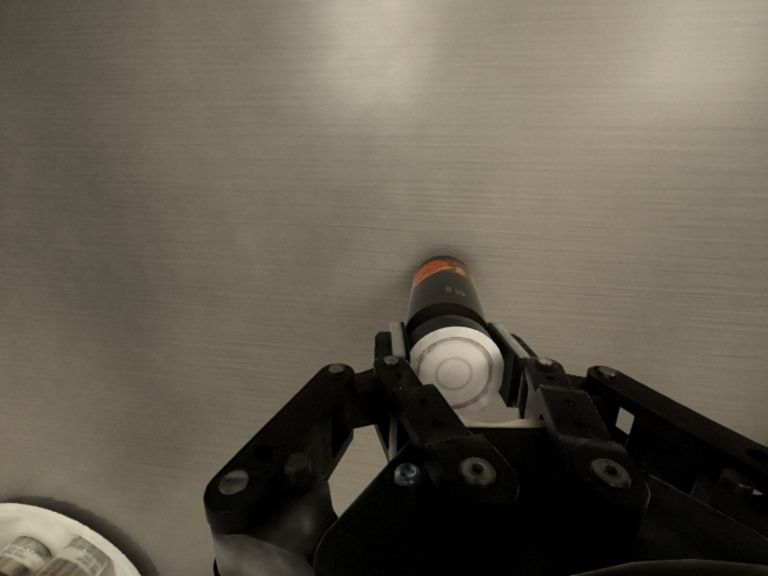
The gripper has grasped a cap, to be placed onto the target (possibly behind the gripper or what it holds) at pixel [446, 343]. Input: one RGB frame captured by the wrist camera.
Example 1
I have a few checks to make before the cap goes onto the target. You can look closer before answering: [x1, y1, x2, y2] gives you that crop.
[350, 240, 540, 430]
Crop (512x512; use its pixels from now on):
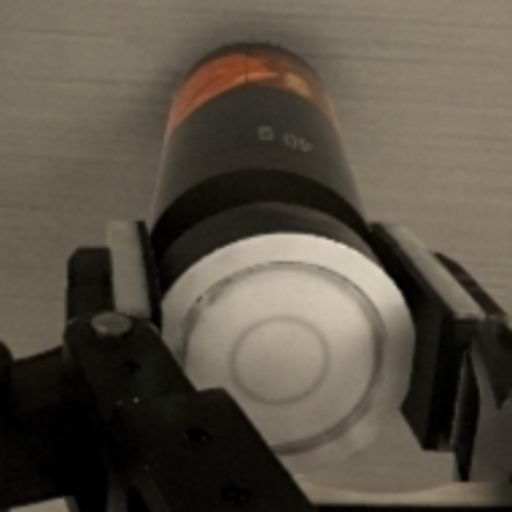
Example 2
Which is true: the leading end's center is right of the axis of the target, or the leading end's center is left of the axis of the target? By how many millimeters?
0 mm
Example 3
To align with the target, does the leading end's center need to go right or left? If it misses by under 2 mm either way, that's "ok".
ok
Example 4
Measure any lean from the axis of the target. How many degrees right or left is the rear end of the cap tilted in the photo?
9° right.
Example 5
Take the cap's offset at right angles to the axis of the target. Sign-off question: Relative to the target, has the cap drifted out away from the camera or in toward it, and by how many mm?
Out away from the camera, 2 mm
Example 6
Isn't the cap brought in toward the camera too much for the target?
No
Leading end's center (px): (264, 320)
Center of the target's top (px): (259, 278)
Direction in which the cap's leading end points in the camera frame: [-0.01, -0.28, 0.96]
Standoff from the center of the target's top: 10 mm
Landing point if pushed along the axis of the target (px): (262, 290)
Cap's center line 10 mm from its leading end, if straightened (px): (266, 355)
